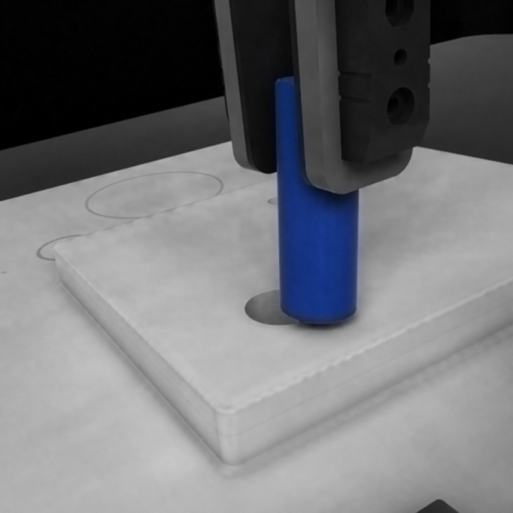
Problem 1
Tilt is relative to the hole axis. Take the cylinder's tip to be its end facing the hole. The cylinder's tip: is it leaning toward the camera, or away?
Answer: toward
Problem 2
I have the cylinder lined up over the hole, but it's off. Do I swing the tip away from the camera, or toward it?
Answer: Away from the camera.
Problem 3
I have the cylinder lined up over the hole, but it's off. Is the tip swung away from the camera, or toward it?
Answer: Toward the camera.
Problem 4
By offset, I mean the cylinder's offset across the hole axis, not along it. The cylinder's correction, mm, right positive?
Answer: -8.0 mm
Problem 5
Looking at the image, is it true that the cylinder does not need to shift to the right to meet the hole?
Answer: Yes
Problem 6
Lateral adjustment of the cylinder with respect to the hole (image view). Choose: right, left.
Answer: Left
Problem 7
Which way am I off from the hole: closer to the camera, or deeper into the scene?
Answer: Closer to the camera.
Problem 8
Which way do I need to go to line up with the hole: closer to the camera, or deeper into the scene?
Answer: Deeper into the scene.
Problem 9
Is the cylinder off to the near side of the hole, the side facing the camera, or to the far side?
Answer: near
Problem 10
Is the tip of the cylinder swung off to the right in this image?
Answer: No.
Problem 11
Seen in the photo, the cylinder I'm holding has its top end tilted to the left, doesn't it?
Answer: No
